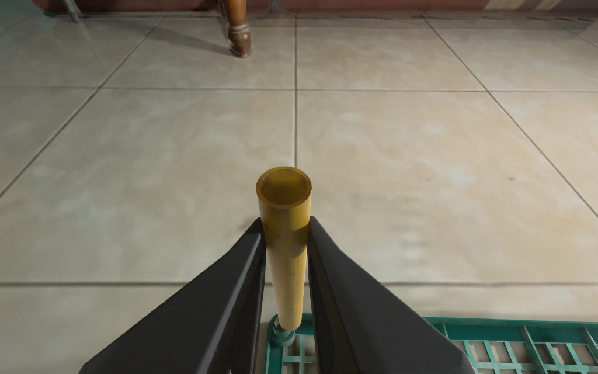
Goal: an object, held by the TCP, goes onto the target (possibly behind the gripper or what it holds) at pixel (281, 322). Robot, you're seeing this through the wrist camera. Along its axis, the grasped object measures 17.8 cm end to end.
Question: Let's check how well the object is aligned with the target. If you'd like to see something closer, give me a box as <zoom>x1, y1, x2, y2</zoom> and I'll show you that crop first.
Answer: <zoom>240, 270, 340, 370</zoom>
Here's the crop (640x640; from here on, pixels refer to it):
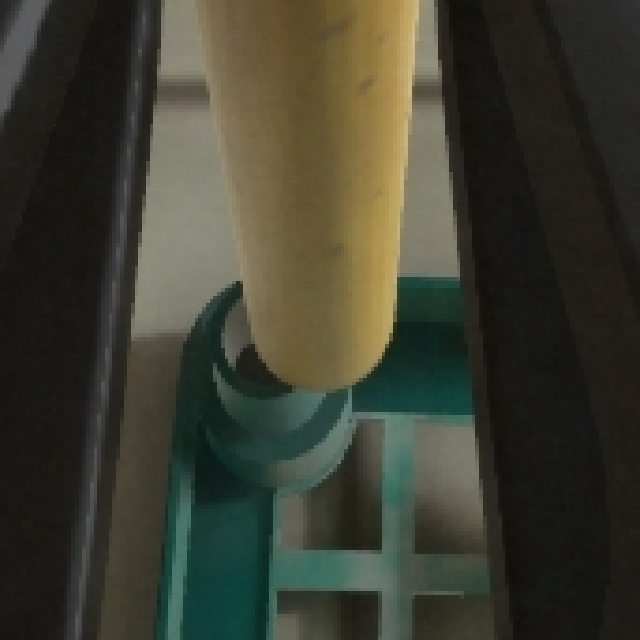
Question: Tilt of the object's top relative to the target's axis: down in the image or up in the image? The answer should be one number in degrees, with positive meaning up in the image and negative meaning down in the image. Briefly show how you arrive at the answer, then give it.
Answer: Lower end at (321, 312)
50 mm back along its center line: (316, 196)
If it were straight, that would be at (315, 198)
The difference has a component of 2.1 px up in the image
At about 9.27 px/mm, that's 2.1 / 9.27 = 0.2 mm
Its top leans asin(0.2 / 50) = 0° that way
Final answer: 0
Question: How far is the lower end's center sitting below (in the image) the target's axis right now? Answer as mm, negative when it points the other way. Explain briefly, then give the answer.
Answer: Lower end at (321, 312), target at (266, 335)
Gap along the axis ≈ 2.6 mm
Pushed straight on, it lands at (321, 316)
Its miss has a component of 18.7 px up in the image
Scale that way ≈ 8.03 px/mm
Offset = 18.7 / 8.03 = 2.3 mm
Final answer: -2.3
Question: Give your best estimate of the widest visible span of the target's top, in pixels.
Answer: 126
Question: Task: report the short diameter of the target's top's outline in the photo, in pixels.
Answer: 114
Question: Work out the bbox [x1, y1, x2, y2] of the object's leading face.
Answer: [249, 236, 393, 392]
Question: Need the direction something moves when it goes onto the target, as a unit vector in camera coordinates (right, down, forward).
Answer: [-0.01, 0.64, 0.77]
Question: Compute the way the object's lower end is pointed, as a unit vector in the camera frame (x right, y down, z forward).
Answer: [-0.01, 0.64, 0.76]
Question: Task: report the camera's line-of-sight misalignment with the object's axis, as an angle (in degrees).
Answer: 14
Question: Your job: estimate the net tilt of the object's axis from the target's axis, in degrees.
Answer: 0
